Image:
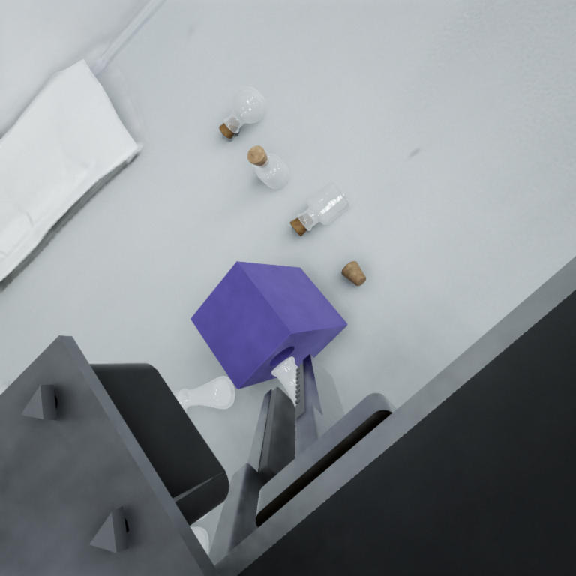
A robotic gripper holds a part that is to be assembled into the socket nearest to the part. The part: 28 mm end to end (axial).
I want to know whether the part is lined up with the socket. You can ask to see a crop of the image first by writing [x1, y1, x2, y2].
[230, 330, 330, 430]
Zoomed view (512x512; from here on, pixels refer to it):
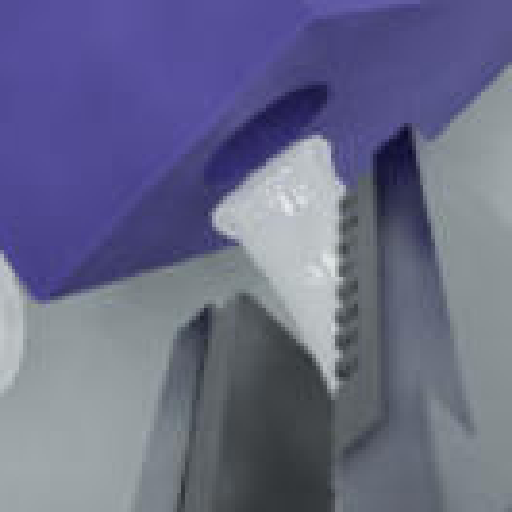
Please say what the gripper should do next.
Tilt the part's back end 7° to the near side, pivoting on its leading end. Move the part 1.9 mm right and 3.4 mm to the far side. Then slide it straight in.
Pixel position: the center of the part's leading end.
(263, 173)
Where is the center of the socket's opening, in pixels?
(265, 134)
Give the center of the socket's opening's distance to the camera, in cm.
17.2 cm
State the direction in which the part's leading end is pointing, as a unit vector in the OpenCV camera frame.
[-0.60, -0.76, 0.26]
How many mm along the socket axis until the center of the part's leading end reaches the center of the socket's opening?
3.2 mm
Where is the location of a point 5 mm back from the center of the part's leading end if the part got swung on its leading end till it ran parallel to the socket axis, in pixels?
(303, 227)
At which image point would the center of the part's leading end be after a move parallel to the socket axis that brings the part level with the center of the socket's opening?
(238, 139)
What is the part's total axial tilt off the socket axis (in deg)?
7
